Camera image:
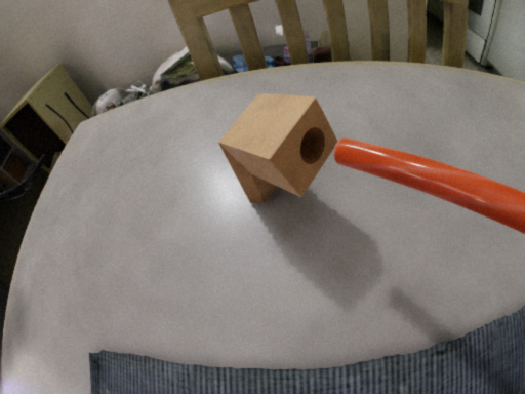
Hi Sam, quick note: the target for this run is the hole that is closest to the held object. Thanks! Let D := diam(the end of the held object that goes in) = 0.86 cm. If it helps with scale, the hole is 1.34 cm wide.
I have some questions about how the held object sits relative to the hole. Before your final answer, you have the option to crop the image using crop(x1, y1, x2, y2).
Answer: crop(280, 60, 440, 220)
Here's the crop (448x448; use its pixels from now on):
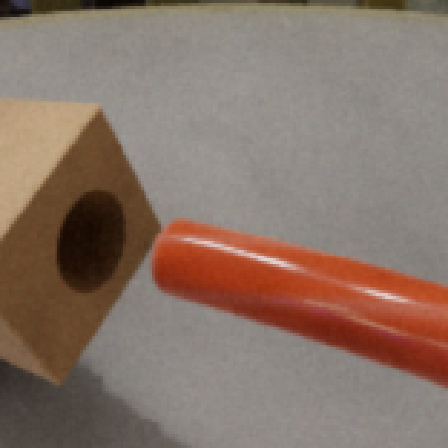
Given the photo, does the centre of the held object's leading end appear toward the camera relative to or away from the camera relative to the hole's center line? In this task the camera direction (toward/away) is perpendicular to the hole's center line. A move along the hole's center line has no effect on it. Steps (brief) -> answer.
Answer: Leading end at [172, 256], hole at [93, 242]
Gap along the axis ≈ 12.9 mm
Pushed straight in, it lands at [85, 232]
Its miss has a component of 10.4 px toward the camera
Scale that way ≈ 4.98 px/mm
Offset = 10.4 / 4.98 = 2.1 mm
Final answer: Toward
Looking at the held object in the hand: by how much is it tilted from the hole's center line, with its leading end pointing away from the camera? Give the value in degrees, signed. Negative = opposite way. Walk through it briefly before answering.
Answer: If it were straight, the held object would be seen about 59° from end-on
It's seen about 57° from end-on
Its tail end leans 59 - 57 = 2° toward the camera, so its leading end points away from the camera
Final answer: +2
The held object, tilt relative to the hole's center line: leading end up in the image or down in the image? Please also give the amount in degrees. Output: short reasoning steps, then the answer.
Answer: Leading end at [172, 256]
20 mm back along its center line: [337, 302]
If it were straight, that would be at [337, 307]
The difference has a component of 4.5 px up in the image
At about 10.39 px/mm, that's 4.5 / 10.39 = 0.4 mm
Its tail end leans asin(0.4 / 20) = 1° that way, so its leading end points down in the image
Final answer: Down, 1°
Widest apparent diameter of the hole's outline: 106 px
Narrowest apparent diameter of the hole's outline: 65 px
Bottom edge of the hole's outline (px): [80, 293]
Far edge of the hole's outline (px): [123, 249]
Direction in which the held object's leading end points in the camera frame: [-0.61, -0.32, 0.73]
